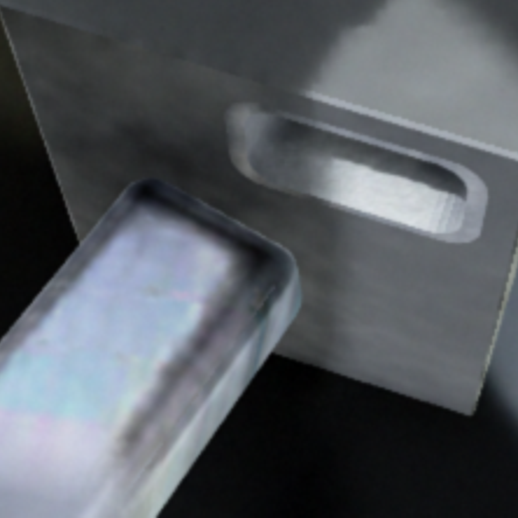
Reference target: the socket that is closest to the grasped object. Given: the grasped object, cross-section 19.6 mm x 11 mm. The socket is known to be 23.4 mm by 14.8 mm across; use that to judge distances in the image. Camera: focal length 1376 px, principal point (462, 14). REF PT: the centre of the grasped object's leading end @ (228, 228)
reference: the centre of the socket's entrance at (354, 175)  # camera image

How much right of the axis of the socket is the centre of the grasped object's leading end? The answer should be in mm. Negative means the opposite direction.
-9
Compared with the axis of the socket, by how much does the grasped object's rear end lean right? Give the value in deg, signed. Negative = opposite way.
-13
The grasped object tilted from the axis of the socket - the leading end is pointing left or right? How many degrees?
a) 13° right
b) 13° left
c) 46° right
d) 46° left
a
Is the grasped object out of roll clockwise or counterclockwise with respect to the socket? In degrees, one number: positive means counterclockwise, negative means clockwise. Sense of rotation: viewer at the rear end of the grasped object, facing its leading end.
3
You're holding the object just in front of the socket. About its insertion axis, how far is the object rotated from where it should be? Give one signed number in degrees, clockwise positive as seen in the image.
-3°
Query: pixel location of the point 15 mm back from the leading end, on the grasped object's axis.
(133, 355)
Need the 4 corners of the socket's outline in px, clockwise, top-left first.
(241, 105), (471, 174), (459, 240), (249, 176)
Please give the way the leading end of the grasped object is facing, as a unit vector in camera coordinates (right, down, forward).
[0.50, -0.70, 0.51]
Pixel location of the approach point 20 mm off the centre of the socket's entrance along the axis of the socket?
(283, 356)
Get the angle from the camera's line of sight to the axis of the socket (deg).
64
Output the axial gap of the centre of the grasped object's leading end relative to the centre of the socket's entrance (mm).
10
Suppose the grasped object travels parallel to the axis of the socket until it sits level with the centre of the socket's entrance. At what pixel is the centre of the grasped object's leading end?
(264, 147)
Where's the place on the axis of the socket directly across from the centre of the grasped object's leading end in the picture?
(322, 258)
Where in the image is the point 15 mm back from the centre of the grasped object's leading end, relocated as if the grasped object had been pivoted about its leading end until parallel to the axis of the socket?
(166, 370)
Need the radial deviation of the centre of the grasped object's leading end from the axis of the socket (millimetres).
10
